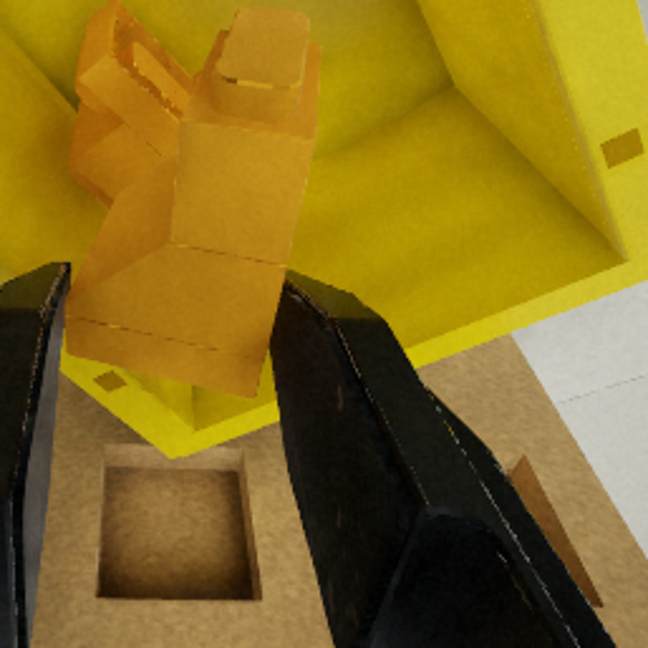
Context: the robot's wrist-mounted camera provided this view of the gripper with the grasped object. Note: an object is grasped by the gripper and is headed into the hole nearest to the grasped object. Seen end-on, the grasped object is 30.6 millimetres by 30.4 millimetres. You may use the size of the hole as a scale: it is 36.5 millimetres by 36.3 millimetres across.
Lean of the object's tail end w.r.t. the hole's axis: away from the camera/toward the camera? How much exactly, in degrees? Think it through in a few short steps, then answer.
If it were straight, the object would be seen about 43° from end-on
It's seen about 44° from end-on
Its tail end leans 44 - 43 = 1° away from the camera, so its leading end points toward the camera
Answer: Away, 1°
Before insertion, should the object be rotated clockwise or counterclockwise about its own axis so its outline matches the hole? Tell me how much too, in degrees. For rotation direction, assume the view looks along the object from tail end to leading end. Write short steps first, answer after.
Across its leading end, its midline runs from (94, 290) to (264, 327)
Matched to the hole, that would run from (90, 305) to (264, 310)
So it's rolled about 14° clockwise
Answer: Counterclockwise, 14°
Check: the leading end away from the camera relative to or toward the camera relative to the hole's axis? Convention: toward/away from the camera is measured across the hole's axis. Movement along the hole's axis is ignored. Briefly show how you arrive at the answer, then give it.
Leading end at (177, 308), hole at (175, 515)
Gap along the axis ≈ 69.2 mm
Pushed straight in, it lands at (162, 506)
Its miss has a component of 6.8 px away from the camera
Scale that way ≈ 4.16 px/mm
Offset = 6.8 / 4.16 = 1.6 mm
Answer: Away
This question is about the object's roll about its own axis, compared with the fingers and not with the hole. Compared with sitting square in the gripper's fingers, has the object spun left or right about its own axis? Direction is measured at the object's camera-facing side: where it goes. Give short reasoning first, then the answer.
Across its leading end, its midline runs from (94, 290) to (264, 327)
Square in the fingers, that would run from (90, 306) to (263, 309)
So it's rolled about 16° left
Answer: Left
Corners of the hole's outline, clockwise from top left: (103, 444), (242, 446), (263, 601), (94, 598)
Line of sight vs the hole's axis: 26°
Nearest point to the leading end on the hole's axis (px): (196, 317)
